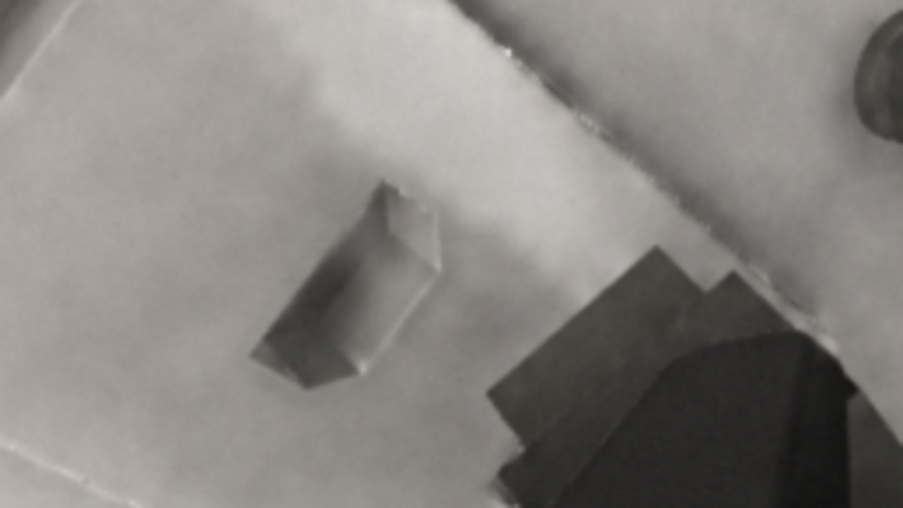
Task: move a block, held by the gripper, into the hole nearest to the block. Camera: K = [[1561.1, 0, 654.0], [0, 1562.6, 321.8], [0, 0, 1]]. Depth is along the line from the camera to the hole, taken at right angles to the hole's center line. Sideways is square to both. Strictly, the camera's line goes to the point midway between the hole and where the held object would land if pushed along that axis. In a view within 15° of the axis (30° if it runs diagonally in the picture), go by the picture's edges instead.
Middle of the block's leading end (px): (599, 351)
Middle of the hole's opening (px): (359, 296)
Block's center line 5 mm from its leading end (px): (627, 384)
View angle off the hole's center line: 32 degrees
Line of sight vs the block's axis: 39 degrees
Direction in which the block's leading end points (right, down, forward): [-0.43, -0.47, 0.77]
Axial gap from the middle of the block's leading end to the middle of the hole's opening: 27.9 mm
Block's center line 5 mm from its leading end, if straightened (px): (635, 378)
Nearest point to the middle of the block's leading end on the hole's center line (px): (510, 437)
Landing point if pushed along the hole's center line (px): (436, 224)

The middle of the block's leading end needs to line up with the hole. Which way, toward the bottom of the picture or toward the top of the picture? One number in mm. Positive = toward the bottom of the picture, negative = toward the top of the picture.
9.1

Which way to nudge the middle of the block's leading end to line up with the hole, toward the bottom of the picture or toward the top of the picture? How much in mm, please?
Down, 9.1 mm

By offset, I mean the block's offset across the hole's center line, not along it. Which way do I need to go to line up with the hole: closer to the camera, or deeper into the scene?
Closer to the camera.

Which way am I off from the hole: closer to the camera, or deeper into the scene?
Deeper into the scene.

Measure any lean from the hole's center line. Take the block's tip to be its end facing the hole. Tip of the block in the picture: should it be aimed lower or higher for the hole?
lower
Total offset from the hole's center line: 9.1 mm
